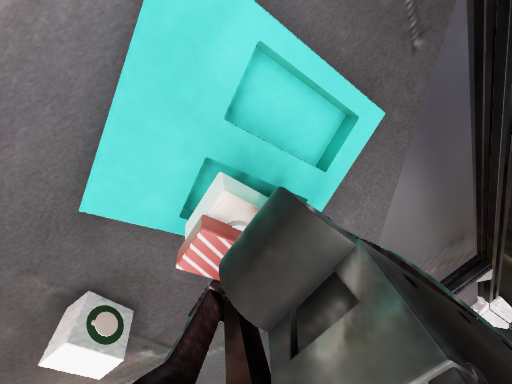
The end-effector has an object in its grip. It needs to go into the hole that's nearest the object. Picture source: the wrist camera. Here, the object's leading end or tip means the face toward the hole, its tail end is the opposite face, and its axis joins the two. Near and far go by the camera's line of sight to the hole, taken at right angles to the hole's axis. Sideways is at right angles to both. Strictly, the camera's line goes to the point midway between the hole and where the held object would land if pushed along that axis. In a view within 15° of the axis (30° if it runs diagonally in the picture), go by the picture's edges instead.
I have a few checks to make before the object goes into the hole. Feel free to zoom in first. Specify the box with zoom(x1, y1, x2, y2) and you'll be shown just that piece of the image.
zoom(160, 70, 380, 290)
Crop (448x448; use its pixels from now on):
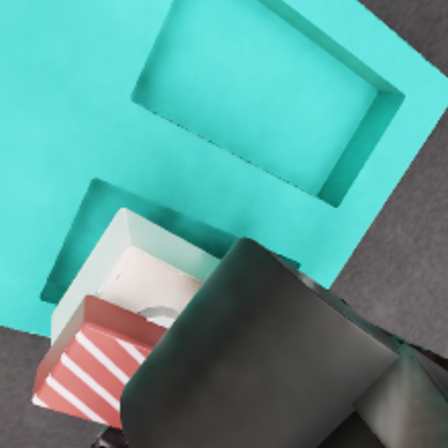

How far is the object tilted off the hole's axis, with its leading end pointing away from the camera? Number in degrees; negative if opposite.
0

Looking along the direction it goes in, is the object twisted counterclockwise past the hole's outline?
No.

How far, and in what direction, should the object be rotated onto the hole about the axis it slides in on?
6 degrees counterclockwise

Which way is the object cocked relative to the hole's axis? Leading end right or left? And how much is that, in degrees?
Right, 7°

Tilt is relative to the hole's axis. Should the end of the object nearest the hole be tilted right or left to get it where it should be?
left

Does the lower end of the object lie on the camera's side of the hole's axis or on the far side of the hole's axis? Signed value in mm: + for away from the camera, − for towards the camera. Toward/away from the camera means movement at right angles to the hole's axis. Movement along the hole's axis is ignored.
4.4

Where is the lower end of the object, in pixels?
(198, 313)

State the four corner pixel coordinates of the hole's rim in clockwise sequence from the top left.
(93, 176), (302, 264), (245, 355), (37, 299)

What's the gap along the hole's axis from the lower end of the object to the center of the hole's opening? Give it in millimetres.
12.0 mm

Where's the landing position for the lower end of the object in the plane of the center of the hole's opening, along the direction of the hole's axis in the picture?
(185, 291)

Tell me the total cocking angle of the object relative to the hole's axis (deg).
7°

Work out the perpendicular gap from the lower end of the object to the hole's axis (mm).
4.4 mm
